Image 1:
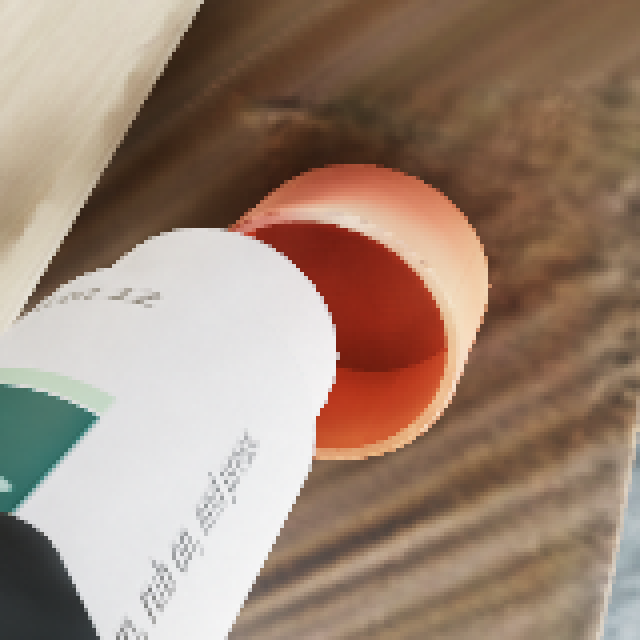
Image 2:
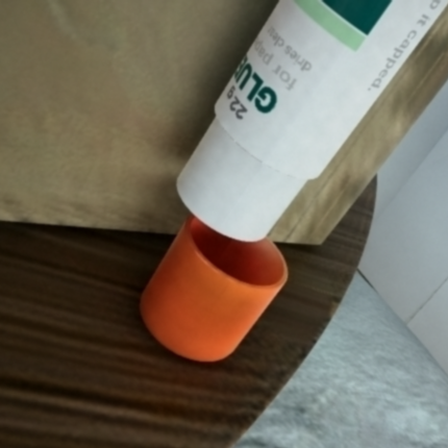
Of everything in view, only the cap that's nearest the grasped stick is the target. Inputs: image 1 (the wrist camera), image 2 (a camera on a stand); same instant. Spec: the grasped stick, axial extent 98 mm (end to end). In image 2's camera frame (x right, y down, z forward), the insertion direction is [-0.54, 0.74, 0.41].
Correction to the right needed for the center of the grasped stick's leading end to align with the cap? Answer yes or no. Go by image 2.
Yes
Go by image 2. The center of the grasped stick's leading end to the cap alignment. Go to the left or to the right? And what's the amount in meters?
0.0080 m right
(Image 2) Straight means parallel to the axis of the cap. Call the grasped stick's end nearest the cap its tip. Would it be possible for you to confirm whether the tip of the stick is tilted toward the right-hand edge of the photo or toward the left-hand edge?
It is tilted toward the left-hand edge.
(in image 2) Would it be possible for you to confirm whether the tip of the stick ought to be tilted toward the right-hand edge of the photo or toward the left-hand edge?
It ought to be tilted toward the right-hand edge.
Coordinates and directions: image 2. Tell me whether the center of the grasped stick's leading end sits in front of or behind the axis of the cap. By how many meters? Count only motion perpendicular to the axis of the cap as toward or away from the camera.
0.0021 m behind
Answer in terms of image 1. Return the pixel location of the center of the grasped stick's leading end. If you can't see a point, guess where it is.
(210, 340)
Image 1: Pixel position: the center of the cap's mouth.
(312, 336)
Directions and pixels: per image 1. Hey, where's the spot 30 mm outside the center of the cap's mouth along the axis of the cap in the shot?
(230, 446)
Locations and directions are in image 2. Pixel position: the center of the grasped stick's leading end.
(223, 204)
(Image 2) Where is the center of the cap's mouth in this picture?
(238, 247)
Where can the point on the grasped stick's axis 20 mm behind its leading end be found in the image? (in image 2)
(271, 135)
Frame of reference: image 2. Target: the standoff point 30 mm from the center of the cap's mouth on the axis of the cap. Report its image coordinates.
(309, 143)
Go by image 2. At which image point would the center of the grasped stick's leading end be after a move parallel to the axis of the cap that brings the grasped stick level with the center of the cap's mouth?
(211, 224)
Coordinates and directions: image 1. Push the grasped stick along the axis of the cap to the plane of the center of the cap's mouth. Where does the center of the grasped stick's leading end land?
(226, 322)
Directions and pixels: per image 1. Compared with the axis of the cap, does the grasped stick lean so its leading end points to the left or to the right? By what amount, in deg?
2° left
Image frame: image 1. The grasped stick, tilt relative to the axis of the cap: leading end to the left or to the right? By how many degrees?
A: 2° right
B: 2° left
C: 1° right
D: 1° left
B
